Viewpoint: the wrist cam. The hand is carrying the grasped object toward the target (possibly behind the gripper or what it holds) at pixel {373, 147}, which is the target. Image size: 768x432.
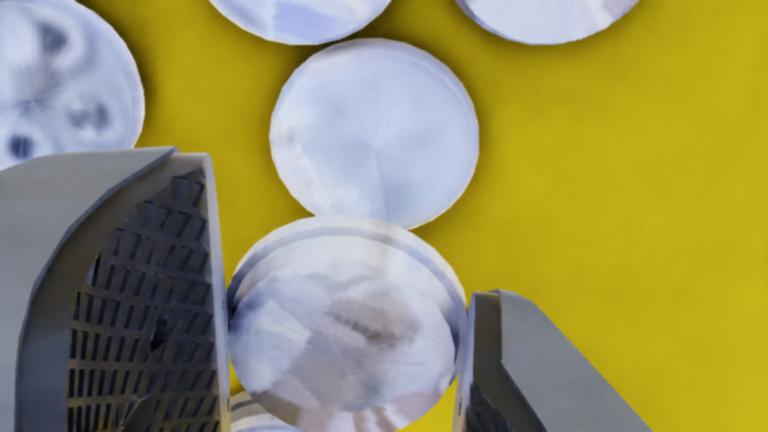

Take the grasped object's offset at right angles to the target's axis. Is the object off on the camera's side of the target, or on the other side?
the other side
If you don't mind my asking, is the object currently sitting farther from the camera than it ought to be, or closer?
farther
